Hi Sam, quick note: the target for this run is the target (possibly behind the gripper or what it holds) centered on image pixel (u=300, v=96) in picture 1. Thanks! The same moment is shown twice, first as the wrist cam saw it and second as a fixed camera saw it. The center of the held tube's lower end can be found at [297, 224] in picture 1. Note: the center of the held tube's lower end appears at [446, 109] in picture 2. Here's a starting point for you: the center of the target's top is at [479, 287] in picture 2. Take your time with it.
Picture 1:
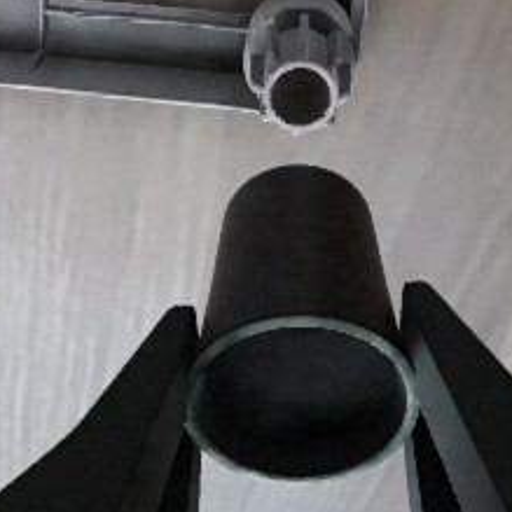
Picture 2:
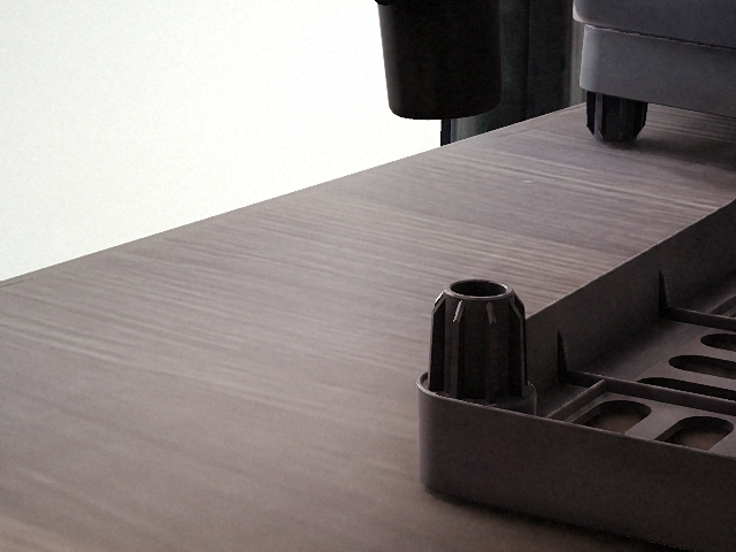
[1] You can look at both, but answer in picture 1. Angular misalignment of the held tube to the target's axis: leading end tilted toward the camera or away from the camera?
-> Toward

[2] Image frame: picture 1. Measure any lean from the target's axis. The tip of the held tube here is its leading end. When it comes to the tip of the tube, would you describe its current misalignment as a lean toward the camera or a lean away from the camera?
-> Toward

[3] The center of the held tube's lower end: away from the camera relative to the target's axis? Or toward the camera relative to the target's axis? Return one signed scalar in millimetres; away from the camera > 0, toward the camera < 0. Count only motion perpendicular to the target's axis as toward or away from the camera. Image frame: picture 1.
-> 8.4

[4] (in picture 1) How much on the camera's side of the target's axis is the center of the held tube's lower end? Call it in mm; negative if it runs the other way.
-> -8.4

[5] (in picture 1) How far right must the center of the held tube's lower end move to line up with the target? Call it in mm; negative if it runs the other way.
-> 0.6
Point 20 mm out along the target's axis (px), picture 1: [300, 135]
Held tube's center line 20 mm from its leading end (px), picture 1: [298, 305]
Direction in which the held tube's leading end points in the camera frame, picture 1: [0.02, -0.38, 0.92]
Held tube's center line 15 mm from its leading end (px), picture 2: [440, 34]
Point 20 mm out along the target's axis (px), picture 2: [482, 191]
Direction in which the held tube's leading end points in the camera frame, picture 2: [0.07, 0.96, 0.26]
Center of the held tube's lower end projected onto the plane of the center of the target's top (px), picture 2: [441, 281]
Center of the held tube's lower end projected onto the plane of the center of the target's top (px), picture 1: [297, 138]

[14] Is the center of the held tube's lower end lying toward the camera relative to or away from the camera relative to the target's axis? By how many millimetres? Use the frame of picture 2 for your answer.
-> Away, 3.6 mm

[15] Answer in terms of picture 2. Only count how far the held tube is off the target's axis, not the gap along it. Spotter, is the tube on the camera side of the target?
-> No
